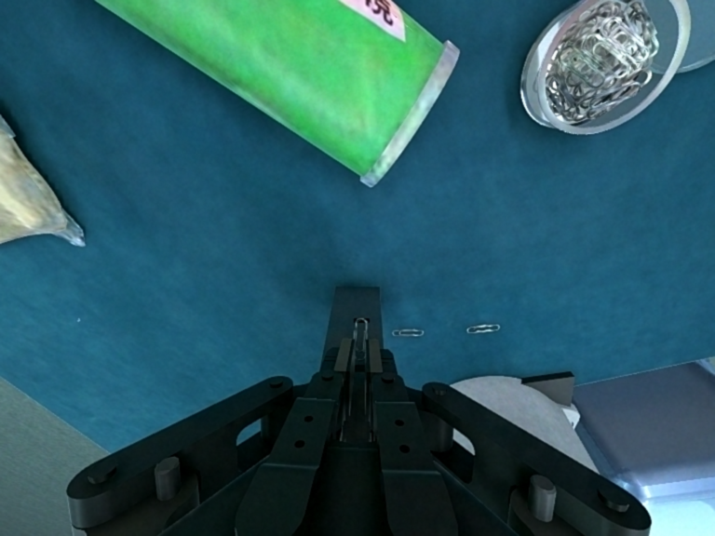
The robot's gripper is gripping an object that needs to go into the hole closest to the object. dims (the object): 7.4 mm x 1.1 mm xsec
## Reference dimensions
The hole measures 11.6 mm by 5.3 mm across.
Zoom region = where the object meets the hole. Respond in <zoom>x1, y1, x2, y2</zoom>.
<zoom>300, 310, 400, 410</zoom>
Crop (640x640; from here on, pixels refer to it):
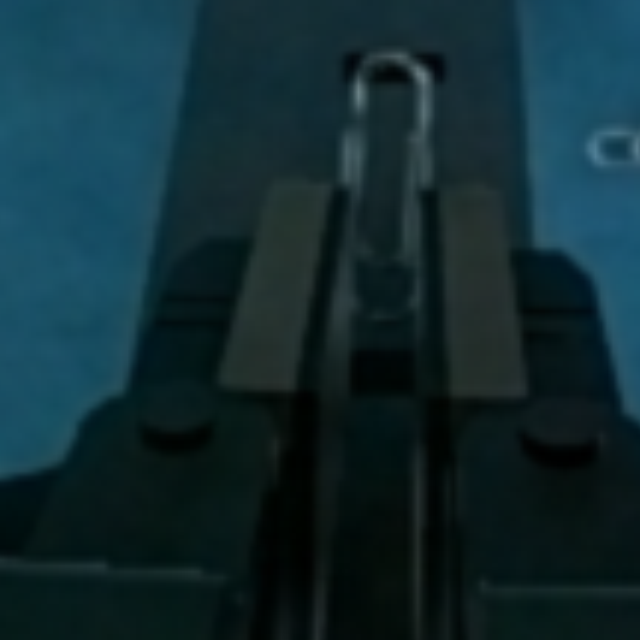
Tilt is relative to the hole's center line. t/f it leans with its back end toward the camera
false
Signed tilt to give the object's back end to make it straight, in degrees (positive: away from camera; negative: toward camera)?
-6°
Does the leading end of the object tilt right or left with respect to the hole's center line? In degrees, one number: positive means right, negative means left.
-1
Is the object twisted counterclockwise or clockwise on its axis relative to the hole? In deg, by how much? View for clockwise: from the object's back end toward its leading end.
7 degrees clockwise
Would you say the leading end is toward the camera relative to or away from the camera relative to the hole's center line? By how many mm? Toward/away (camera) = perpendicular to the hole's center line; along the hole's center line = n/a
1.6 mm away
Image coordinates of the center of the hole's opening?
[382, 371]
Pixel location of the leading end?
[384, 324]
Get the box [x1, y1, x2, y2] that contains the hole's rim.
[314, 346, 448, 397]
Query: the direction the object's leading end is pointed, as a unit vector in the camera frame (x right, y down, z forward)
[-0.01, 0.92, 0.39]
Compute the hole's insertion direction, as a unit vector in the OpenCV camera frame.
[0.00, 0.88, 0.48]
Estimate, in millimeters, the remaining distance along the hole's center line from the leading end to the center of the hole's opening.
4.1 mm
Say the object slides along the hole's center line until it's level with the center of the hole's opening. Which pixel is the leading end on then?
[384, 357]
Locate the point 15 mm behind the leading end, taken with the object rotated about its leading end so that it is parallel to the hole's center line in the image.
[384, 195]
